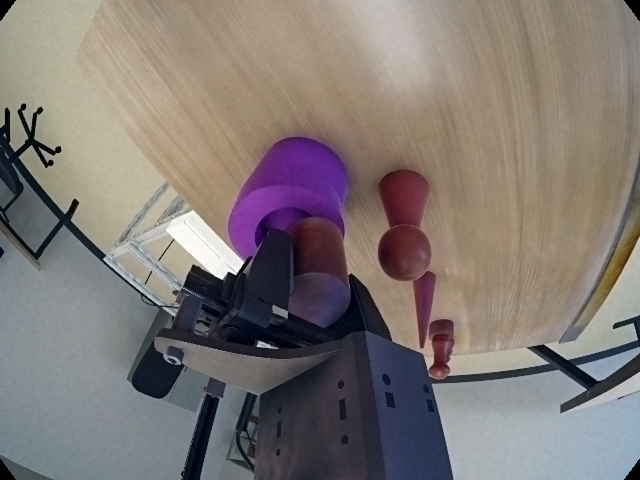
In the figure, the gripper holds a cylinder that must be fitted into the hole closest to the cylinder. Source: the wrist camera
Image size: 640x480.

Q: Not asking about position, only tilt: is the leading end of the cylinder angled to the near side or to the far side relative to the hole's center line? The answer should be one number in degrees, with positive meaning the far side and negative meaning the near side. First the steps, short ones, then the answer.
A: If it were straight, the cylinder would be seen about 43° from end-on
It's seen about 39° from end-on
Its rear end leans 43 - 39 = 4° to the near side, so its leading end points to the far side
=> 4
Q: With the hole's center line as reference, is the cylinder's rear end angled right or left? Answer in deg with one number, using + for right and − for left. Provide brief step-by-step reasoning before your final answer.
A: Leading end at (308, 248)
30 mm back along its center line: (307, 290)
If it were straight, that would be at (308, 293)
The difference has a component of 1.3 px left
At about 2.21 px/mm, that's 1.3 / 2.21 = 0.6 mm
Its rear end leans asin(0.6 / 30) = 1° that way, so its leading end points right
=> -1
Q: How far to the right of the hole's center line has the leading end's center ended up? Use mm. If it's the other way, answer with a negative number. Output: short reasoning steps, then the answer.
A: Leading end at (308, 248), hole at (285, 236)
Gap along the axis ≈ 13.1 mm
Pushed straight in, it lands at (308, 232)
Its miss has a component of 22.6 px right
Scale that way ≈ 1.74 px/mm
Offset = 22.6 / 1.74 = 13.0 mm
=> 13.0
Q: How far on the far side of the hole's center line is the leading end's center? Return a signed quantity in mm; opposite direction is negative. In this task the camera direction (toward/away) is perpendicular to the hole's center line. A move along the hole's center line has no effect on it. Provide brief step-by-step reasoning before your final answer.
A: Leading end at (308, 248), hole at (285, 236)
Gap along the axis ≈ 13.1 mm
Pushed straight in, it lands at (308, 232)
Its miss has a component of 4.8 px to the near side
Scale that way ≈ 1.33 px/mm
Offset = 4.8 / 1.33 = 3.6 mm
=> -3.6
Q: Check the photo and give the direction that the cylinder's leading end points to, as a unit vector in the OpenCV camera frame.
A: [-0.02, -0.60, 0.80]
